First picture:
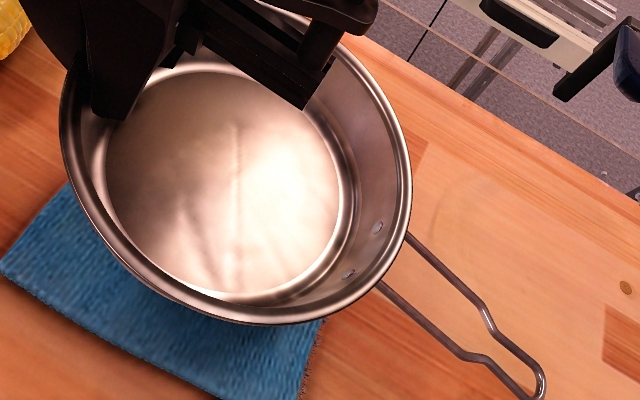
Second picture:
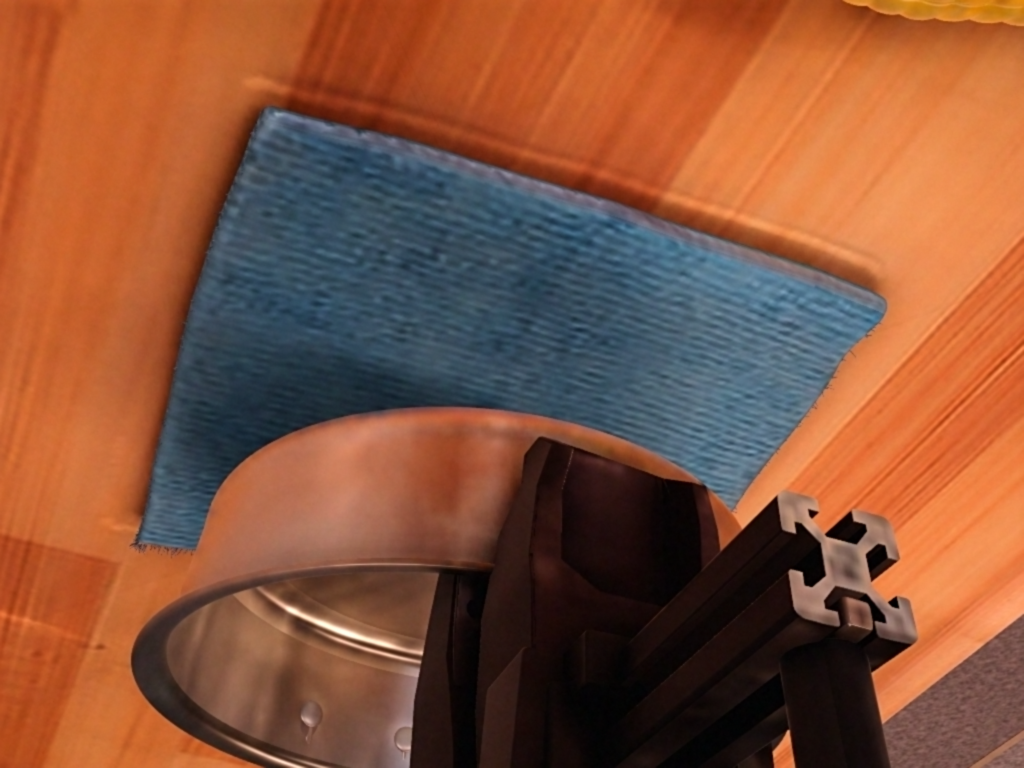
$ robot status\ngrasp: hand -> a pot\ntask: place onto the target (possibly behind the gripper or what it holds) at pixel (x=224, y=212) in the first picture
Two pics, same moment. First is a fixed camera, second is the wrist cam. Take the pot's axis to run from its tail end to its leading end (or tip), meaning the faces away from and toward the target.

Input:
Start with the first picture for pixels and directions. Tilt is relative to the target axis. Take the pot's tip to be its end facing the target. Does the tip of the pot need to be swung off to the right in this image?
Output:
Yes.

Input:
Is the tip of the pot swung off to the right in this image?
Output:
No.

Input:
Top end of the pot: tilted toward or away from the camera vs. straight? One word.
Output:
toward

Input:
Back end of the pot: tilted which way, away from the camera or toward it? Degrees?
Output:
Toward the camera, 5°

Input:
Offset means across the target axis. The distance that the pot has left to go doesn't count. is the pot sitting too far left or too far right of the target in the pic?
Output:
too far right

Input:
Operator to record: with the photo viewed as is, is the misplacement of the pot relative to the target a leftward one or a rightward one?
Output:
Rightward

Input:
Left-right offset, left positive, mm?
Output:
-1 mm
